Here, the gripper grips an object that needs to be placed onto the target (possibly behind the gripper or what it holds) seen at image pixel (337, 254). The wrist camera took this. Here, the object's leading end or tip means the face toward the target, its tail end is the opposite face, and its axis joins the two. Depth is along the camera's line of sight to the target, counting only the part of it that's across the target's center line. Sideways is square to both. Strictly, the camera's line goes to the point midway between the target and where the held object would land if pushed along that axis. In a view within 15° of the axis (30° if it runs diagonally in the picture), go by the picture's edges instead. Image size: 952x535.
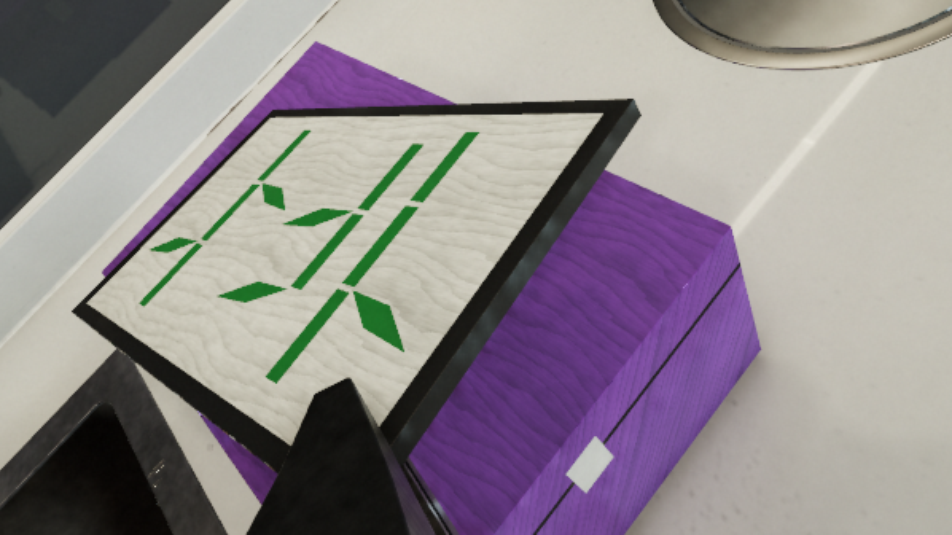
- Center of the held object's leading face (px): (302, 239)
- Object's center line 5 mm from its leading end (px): (293, 229)
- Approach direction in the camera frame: [0.47, 0.54, 0.70]
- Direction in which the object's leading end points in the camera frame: [0.52, 0.71, 0.47]
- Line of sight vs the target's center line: 44 degrees
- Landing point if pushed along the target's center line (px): (353, 286)
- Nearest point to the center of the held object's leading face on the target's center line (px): (287, 207)
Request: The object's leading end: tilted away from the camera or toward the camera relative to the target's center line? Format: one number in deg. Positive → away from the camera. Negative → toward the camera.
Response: -15
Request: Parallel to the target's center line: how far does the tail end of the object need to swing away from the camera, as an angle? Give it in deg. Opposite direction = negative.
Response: -15
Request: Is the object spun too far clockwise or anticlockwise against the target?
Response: anticlockwise
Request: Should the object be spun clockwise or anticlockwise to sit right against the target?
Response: clockwise
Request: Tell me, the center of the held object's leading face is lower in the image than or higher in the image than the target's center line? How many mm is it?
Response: Lower, 5 mm
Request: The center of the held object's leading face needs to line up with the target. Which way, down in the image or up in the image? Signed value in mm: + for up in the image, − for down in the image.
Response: 5
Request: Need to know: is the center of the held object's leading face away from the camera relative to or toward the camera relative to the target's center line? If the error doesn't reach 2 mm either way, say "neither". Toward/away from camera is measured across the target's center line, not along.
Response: Toward
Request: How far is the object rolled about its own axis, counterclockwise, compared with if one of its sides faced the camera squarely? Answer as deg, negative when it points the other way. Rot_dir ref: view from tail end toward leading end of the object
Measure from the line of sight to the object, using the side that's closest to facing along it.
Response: 18
